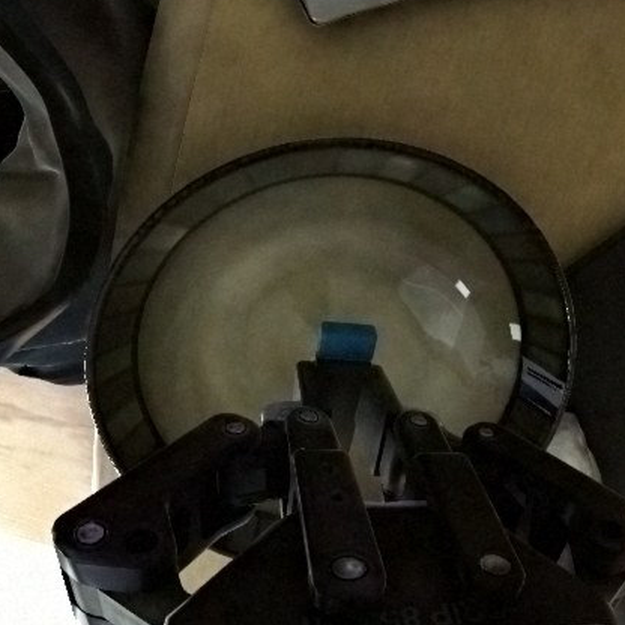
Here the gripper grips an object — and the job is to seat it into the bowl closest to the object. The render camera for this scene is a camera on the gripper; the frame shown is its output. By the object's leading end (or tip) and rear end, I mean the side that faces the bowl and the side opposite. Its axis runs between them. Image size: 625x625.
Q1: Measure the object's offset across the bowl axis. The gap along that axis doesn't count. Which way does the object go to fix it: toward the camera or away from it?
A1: Away from the camera, 9 mm.
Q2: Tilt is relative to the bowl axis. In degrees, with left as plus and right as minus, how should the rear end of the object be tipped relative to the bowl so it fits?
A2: -2°
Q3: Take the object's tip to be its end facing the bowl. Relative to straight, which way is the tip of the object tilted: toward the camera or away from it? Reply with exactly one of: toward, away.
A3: toward
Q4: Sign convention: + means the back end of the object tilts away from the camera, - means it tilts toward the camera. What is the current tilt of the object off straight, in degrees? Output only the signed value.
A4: +9
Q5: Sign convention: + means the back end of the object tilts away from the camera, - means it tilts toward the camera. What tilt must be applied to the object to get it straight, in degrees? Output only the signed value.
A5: -9
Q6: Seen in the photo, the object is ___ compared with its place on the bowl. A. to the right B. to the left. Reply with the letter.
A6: B
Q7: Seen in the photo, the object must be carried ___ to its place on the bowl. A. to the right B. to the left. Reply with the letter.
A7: A
